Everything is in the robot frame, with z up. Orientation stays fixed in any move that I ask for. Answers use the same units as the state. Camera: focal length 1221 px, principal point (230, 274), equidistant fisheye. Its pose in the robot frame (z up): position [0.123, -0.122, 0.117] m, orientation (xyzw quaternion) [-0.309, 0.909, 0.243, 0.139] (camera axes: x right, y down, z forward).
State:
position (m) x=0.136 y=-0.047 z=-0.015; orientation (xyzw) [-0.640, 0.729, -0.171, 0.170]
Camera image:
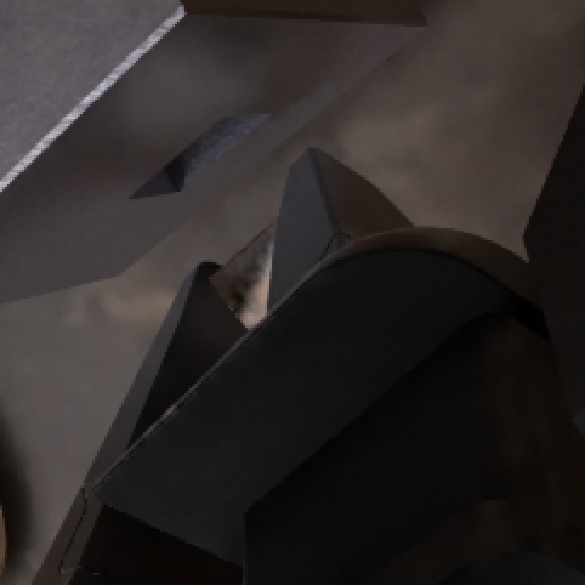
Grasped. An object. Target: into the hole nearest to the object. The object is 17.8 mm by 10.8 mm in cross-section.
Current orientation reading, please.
[-0.640, 0.729, -0.171, 0.170]

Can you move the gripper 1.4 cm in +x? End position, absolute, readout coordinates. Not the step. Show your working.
Now at x=0.136 y=-0.047 z=-0.015
Move by x=0.014 y=0.000 z=0.000
x: 0.136 + 0.014 = 0.150
y: -0.047 + 0.000 = -0.047
z: -0.015 + 0.000 = -0.015
=> x=0.150 y=-0.047 z=-0.015
